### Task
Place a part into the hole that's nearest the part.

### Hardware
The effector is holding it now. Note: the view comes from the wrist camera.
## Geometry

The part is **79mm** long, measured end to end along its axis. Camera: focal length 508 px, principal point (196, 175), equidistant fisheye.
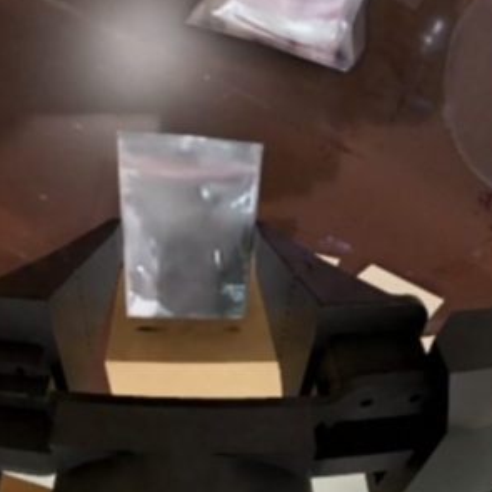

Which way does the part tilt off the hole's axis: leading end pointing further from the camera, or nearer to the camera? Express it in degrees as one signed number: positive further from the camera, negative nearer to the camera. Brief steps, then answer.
If it were straight, the part would be seen about 42° from end-on
It's seen about 50° from end-on
Its rear end leans 50 - 42 = 8° further from the camera, so its leading end points nearer to the camera
Answer: -8
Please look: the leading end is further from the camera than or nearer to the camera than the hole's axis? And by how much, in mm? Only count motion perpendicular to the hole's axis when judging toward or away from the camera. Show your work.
Leading end at (185, 318), hole at (187, 329)
Gap along the axis ≈ 26.0 mm
Pushed straight in, it lands at (187, 357)
Its miss has a component of 27.5 px nearer to the camera
Scale that way ≈ 1.68 px/mm
Offset = 27.5 / 1.68 = 16.4 mm
Answer: 16.4 mm nearer
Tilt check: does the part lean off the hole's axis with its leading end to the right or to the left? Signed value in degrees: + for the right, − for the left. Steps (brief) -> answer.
Leading end at (185, 318)
50 mm back along its center line: (185, 209)
If it were straight, that would be at (182, 219)
The difference has a component of 3.0 px to the right
At about 2.87 px/mm, that's 3.0 / 2.87 = 1.0 mm
Its rear end leans asin(1.0 / 50) = 1° that way, so its leading end points to the left
Answer: -1
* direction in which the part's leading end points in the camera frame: [-0.01, 0.92, 0.40]
